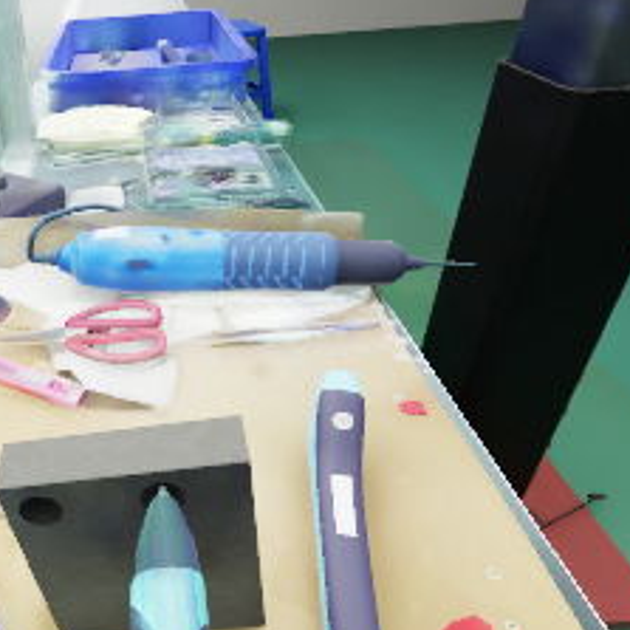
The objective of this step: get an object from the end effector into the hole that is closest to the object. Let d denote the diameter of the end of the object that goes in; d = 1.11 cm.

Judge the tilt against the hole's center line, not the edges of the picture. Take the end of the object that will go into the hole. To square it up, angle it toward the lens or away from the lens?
Away from the lens

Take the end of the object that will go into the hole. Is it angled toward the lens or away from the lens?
Toward the lens

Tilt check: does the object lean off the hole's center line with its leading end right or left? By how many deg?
0°

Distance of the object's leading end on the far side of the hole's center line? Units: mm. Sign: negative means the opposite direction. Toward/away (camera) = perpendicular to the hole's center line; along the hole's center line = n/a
-9.9

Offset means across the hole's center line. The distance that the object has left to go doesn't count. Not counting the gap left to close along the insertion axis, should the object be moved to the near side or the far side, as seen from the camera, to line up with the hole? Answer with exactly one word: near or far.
far
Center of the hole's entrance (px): [162, 498]
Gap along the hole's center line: 3.8 mm
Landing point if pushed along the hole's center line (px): [162, 477]
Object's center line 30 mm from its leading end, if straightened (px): [166, 576]
